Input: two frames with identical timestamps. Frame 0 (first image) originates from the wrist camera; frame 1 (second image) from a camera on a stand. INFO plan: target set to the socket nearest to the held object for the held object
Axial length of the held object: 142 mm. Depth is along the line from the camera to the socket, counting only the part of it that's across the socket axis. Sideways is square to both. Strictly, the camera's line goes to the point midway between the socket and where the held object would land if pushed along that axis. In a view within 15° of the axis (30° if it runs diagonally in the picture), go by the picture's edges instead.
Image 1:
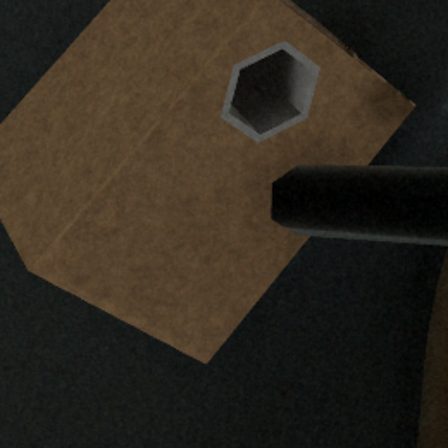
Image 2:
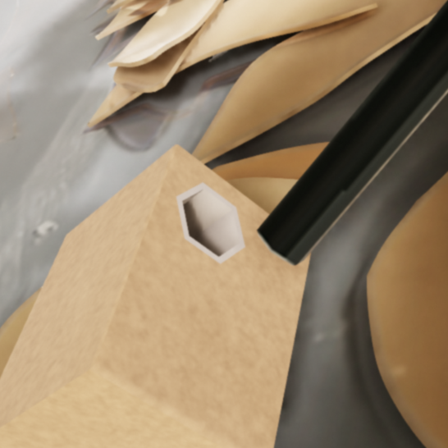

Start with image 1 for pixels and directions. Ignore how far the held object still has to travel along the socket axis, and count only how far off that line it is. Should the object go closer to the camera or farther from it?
Closer
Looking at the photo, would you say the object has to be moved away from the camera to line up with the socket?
No
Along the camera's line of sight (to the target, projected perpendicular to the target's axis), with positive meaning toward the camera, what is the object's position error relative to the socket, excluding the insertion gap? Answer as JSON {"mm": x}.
{"mm": -7.1}
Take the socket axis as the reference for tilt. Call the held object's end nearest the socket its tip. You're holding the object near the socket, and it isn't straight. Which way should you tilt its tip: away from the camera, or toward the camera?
toward
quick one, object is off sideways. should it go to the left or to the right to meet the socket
to the right
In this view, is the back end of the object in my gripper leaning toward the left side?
No
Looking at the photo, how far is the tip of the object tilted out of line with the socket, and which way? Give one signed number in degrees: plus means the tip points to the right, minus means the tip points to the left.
-23°
